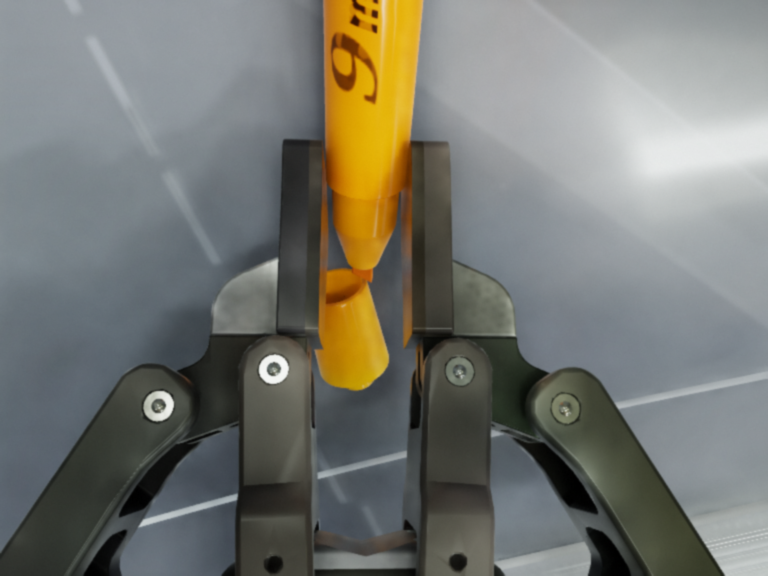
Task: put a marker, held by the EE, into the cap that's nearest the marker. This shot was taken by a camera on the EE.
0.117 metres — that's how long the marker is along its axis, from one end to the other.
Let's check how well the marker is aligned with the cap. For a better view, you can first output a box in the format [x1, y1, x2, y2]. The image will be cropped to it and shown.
[250, 130, 490, 370]
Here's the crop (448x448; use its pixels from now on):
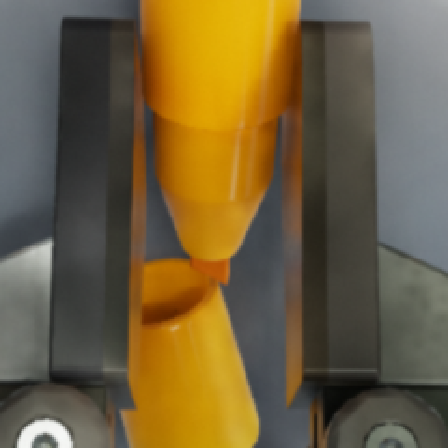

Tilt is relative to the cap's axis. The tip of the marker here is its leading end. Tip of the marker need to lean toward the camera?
Yes

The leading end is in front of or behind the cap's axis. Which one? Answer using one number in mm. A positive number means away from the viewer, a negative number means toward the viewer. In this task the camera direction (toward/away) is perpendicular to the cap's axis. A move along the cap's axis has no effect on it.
-3.8

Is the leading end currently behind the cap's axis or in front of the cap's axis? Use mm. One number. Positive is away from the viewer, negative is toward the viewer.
-3.8

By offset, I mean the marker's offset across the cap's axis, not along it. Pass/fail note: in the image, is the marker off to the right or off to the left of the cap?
Off to the right

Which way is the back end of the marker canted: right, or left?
It's canted right.

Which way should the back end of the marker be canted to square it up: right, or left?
It should be canted left.

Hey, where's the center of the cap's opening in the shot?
[156, 292]

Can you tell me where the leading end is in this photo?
[213, 278]

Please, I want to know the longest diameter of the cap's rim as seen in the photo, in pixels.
107 px

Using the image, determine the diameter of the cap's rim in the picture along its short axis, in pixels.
58 px

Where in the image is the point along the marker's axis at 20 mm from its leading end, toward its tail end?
[219, 140]

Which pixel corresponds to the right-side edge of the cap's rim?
[208, 279]

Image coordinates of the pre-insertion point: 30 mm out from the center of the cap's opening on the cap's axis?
[99, 79]

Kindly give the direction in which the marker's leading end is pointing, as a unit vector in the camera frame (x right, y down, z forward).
[-0.05, 0.78, 0.62]

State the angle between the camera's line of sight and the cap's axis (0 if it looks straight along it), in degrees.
57°

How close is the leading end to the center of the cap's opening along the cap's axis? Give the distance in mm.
2.4 mm

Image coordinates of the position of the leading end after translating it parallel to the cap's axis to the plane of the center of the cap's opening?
[217, 294]

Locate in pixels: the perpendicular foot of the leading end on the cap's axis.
[152, 277]

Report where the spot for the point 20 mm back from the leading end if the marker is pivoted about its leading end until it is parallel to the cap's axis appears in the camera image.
[180, 137]

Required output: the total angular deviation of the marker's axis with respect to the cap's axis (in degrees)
14°
